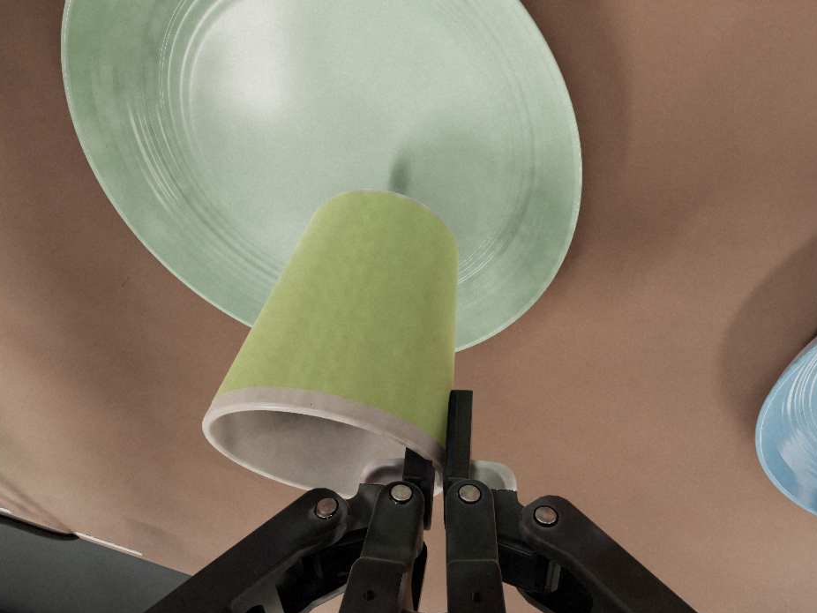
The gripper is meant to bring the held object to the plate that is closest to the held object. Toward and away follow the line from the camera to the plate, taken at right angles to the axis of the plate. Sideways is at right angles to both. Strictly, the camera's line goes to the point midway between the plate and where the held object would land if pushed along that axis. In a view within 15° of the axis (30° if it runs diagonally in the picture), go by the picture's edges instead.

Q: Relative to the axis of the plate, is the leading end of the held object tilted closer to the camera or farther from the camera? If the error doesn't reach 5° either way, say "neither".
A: closer
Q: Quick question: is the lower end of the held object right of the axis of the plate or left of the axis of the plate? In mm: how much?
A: right, 32.9 mm
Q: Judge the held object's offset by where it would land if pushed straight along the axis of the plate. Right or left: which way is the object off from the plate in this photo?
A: It's off to the right.
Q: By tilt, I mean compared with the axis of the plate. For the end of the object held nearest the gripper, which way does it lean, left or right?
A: right
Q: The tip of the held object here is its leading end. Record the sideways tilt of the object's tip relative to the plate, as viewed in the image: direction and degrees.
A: Left, 8°
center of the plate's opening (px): (314, 189)
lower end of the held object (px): (385, 240)
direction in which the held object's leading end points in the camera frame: [0.18, -0.84, 0.51]
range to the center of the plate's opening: 23.7 cm
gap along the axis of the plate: 8.9 mm
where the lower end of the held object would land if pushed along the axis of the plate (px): (391, 226)
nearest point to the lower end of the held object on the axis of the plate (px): (305, 202)
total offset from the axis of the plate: 33.1 mm
